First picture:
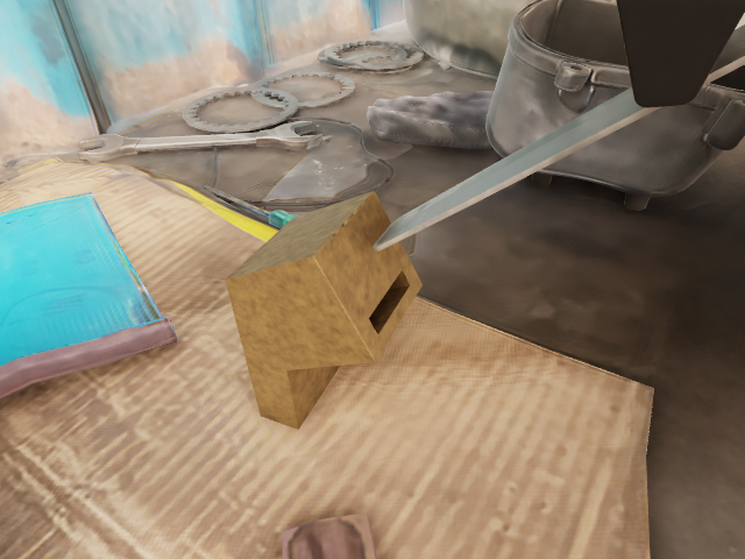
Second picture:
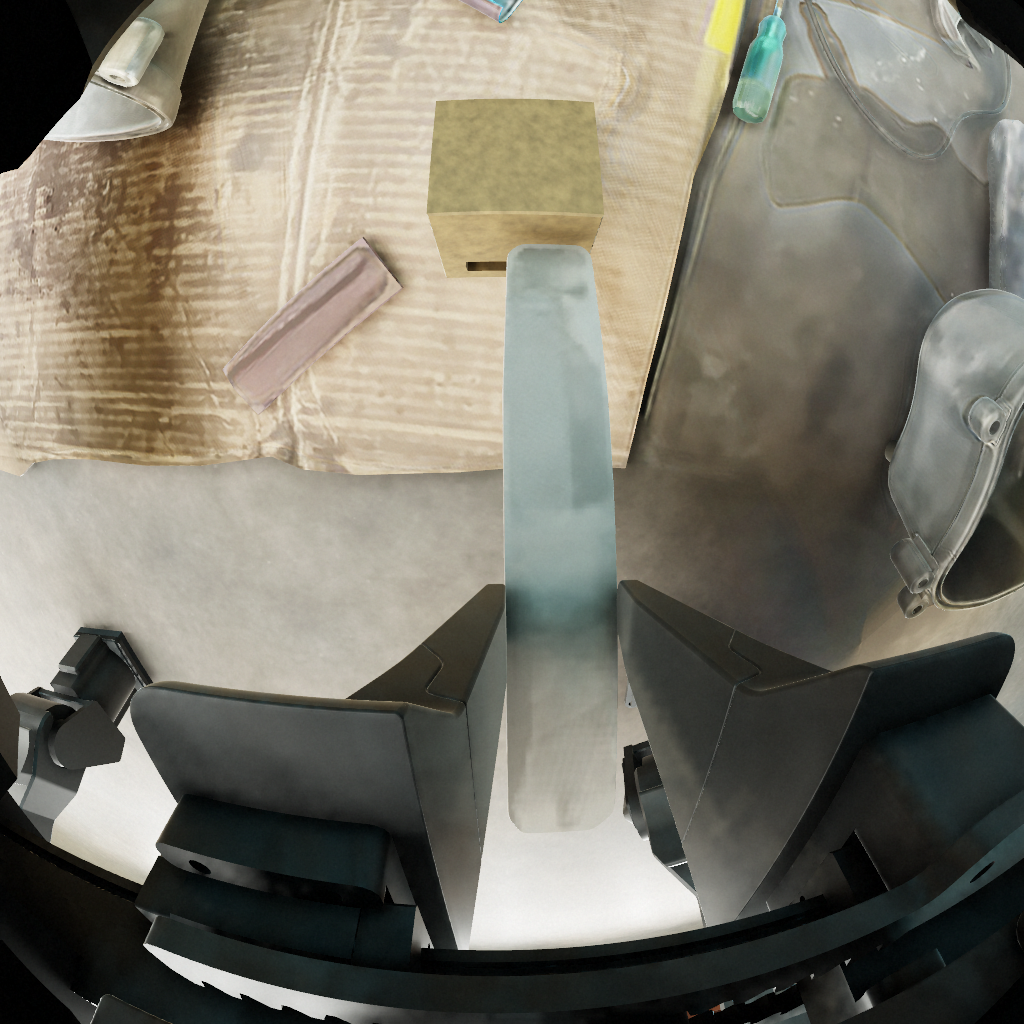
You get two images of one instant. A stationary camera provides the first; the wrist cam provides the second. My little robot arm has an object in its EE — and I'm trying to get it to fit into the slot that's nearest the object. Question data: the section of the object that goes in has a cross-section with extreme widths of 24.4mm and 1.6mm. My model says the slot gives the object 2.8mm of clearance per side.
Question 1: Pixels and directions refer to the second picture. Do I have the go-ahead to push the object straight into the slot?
Not yet. Tilt the object's tail end 11.2° further from the camera, pivoting on its leading end. Move the object 10.7 mm to the left and 19.9 mm further from the camera. Then guide it straight in.
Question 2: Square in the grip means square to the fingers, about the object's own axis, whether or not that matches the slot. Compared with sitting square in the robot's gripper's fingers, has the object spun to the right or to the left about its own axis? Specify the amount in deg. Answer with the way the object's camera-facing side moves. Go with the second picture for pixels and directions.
0.5° right
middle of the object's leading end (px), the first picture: [382, 236]
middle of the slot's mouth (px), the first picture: [390, 300]
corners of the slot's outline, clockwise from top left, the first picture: [402, 269], [410, 285], [377, 335], [368, 318]
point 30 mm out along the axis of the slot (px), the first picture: [466, 287]
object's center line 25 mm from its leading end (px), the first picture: [438, 207]
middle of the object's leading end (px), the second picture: [549, 245]
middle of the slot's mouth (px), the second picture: [513, 266]
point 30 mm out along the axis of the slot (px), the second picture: [513, 355]
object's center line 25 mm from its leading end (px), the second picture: [554, 320]
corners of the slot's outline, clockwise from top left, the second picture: [464, 261], [562, 262], [559, 271], [466, 271]
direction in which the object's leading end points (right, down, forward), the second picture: [-0.01, -0.99, 0.14]
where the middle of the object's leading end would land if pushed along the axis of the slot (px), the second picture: [549, 236]
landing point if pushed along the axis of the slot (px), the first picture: [376, 238]
